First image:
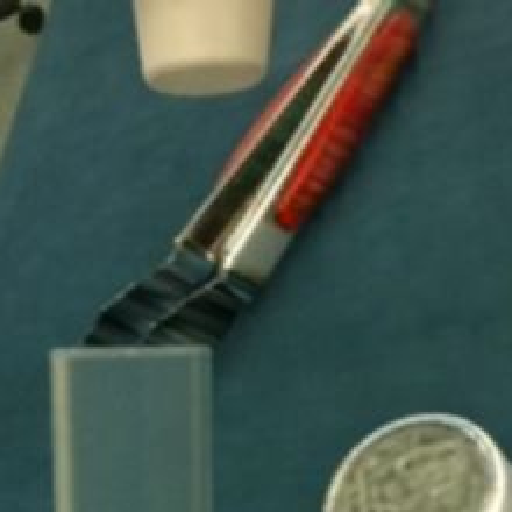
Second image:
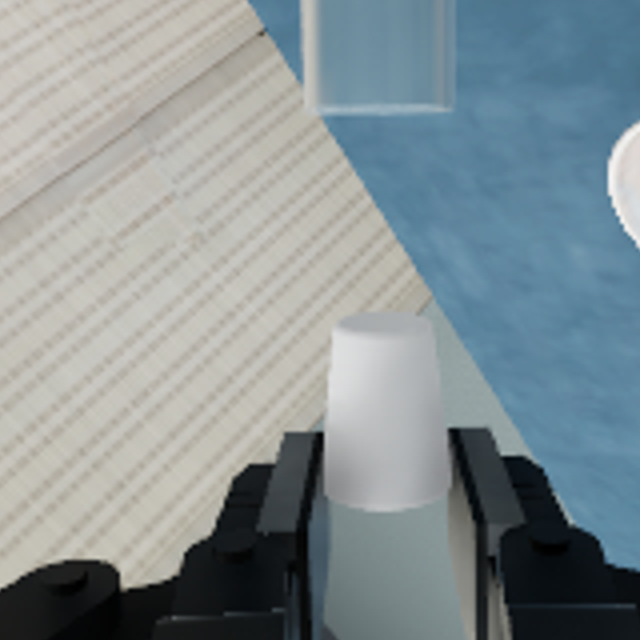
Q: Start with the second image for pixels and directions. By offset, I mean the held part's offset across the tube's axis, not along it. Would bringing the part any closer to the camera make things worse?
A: No
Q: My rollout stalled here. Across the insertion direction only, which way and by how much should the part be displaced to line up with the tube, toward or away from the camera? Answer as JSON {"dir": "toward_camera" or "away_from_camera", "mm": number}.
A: {"dir": "toward_camera", "mm": 10}
